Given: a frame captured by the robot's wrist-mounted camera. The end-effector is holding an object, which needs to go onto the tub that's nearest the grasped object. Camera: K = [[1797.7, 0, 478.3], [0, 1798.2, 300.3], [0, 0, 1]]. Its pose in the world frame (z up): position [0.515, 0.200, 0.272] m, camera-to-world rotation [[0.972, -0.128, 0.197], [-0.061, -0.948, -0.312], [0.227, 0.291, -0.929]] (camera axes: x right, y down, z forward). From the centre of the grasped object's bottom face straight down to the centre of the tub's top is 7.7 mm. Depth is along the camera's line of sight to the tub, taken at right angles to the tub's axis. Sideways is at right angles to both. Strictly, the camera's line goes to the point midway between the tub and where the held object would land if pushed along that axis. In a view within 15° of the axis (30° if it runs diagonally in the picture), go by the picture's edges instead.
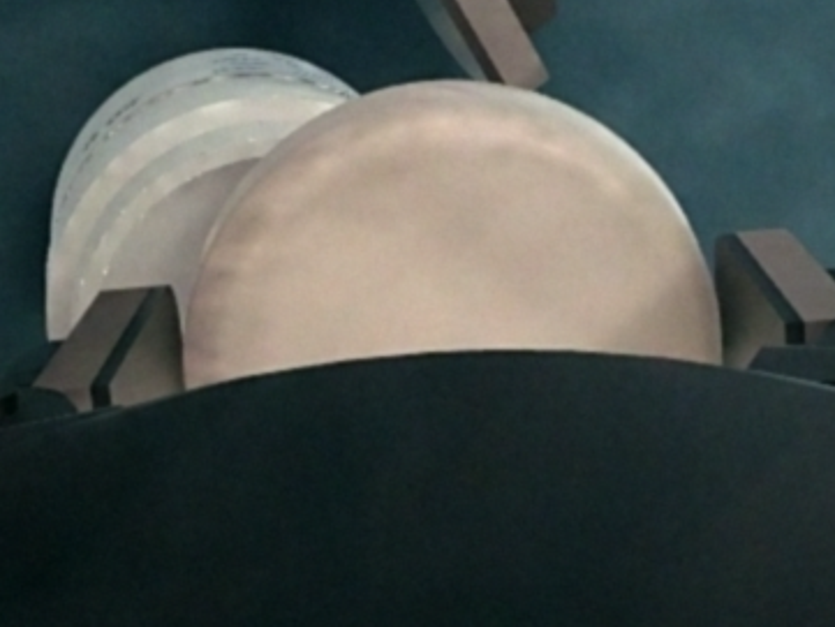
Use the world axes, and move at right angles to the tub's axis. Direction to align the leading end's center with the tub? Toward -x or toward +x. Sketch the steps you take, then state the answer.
Move to the right ≈ -16.1 mm, along [0.93, 0.38, 0.00]
Move away from the viewer ≈ -6.4 mm, along [0.38, -0.93, 0.00]
x: -16.1 × 0.93 + -6.4 × 0.38 = -17.4 mm
Answer: -x

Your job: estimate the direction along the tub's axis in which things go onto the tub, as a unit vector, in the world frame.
[0.00, 0.00, -1.00]

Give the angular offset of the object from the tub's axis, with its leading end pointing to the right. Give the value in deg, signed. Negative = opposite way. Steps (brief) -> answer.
Leading end at [451, 337]
10 mm back along its center line: [454, 369]
If it were straight, that would be at [472, 368]
The difference has a component of 16.5 px to the left
At about 9.91 px/mm, that's 16.5 / 9.91 = 1.7 mm
Its tail end leans asin(1.7 / 10) = 10° that way, so its leading end points to the right
Answer: 10

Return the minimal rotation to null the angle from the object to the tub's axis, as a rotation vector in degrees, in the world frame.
[1, 11, 0]

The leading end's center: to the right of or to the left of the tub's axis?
right

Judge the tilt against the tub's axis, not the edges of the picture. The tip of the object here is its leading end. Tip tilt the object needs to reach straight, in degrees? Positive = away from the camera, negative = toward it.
-5°

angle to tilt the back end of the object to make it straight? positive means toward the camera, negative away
-5°
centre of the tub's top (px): [280, 337]
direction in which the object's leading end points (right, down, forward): [-0.04, -0.30, 0.95]
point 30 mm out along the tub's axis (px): [321, 437]
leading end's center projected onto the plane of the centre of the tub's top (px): [436, 315]
